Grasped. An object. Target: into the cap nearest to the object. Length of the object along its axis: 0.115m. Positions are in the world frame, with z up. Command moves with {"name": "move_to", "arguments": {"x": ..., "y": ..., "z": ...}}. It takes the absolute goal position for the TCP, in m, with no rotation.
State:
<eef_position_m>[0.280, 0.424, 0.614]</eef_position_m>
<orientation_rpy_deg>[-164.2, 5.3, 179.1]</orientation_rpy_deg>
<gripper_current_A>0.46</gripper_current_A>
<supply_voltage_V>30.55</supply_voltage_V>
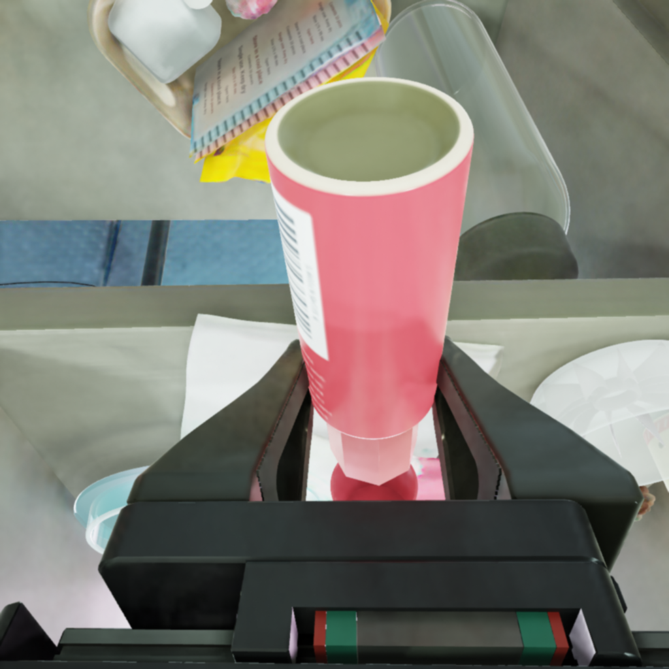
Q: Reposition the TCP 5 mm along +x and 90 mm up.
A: {"name": "move_to", "arguments": {"x": 0.285, "y": 0.424, "z": 0.704}}
